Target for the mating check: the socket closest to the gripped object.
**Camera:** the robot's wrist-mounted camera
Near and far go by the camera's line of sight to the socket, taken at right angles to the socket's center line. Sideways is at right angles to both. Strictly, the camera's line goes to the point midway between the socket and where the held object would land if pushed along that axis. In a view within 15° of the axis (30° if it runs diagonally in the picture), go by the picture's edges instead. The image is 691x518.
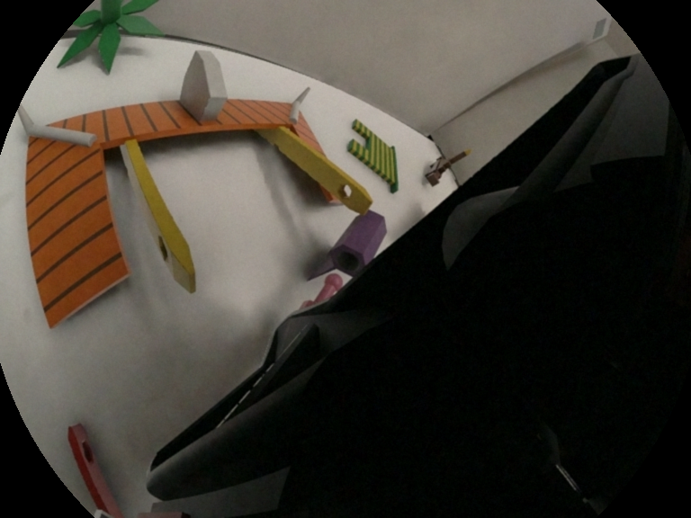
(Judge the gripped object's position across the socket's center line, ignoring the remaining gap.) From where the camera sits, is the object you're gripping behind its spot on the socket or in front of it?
Behind
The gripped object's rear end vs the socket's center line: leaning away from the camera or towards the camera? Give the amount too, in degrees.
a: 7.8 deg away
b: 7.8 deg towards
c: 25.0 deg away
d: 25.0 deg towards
a
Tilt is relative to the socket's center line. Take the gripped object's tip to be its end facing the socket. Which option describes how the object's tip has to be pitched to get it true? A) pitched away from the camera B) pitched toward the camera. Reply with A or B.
A
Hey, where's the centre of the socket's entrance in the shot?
[347, 261]
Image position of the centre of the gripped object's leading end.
[337, 275]
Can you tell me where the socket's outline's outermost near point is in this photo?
[352, 254]
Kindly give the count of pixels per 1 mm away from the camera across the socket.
1.4
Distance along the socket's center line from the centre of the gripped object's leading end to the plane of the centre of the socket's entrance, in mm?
5.1 mm
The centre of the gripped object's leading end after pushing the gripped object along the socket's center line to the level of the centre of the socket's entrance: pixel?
[342, 269]
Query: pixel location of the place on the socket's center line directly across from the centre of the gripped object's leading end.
[343, 268]
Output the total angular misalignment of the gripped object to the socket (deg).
7.8 deg
